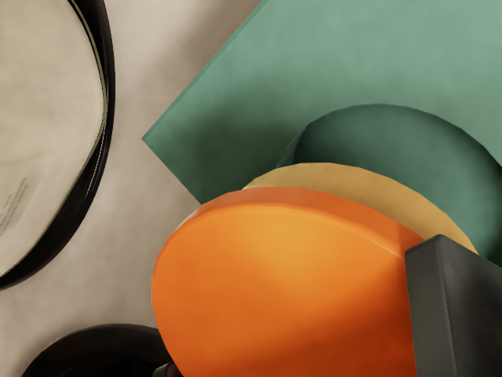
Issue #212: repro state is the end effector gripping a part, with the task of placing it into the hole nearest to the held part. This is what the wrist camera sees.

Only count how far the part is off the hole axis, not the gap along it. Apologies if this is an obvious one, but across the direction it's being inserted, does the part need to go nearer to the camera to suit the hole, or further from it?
nearer

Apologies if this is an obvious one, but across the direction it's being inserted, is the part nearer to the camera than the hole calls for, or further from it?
further

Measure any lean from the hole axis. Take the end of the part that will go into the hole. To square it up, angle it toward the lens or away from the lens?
Away from the lens

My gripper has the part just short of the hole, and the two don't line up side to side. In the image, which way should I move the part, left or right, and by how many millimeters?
Right, 1.8 mm

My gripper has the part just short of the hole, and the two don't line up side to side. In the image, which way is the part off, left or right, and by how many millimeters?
Left, 1.8 mm

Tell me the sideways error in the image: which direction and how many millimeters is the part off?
Left, 1.8 mm
